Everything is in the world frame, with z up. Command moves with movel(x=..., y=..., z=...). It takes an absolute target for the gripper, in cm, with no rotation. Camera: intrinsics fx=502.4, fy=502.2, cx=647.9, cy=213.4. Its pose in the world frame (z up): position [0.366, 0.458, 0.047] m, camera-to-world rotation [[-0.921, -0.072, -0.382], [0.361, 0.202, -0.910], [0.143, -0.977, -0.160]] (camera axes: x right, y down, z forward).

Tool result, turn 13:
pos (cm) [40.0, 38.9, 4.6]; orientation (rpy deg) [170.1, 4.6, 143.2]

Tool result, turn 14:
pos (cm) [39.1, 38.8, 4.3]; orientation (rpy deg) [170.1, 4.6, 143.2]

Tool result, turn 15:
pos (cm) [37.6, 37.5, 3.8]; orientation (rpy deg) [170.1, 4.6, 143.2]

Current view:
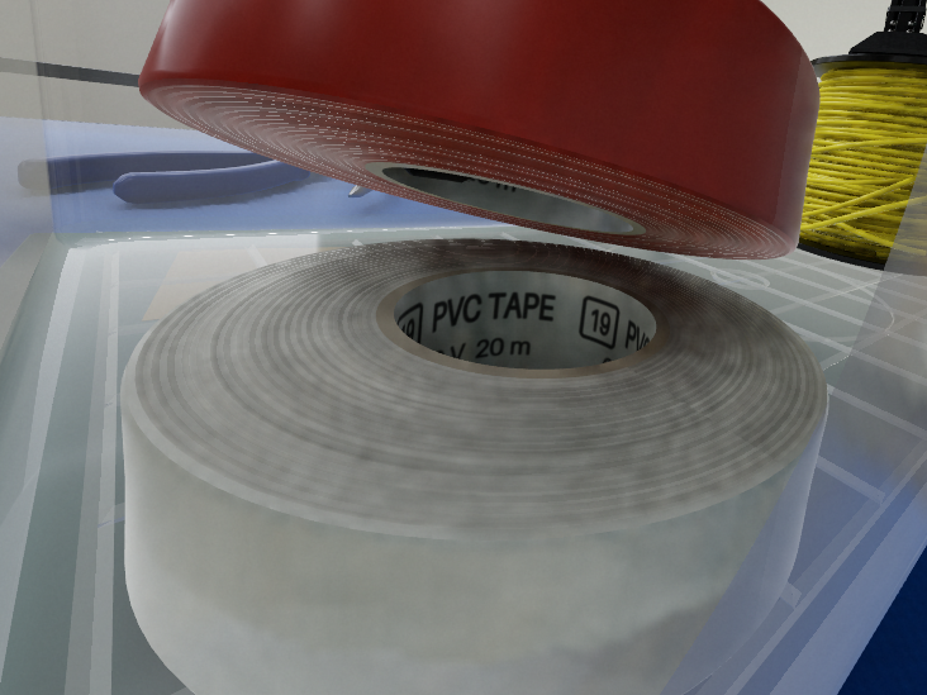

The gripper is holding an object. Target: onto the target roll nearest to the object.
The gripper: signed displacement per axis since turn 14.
[-1.5, -1.3, -0.5]
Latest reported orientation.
[170.1, 4.6, 143.2]
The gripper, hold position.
movel(x=37.6, y=37.5, z=3.8)
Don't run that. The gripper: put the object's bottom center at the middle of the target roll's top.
movel(x=37.3, y=38.1, z=2.6)
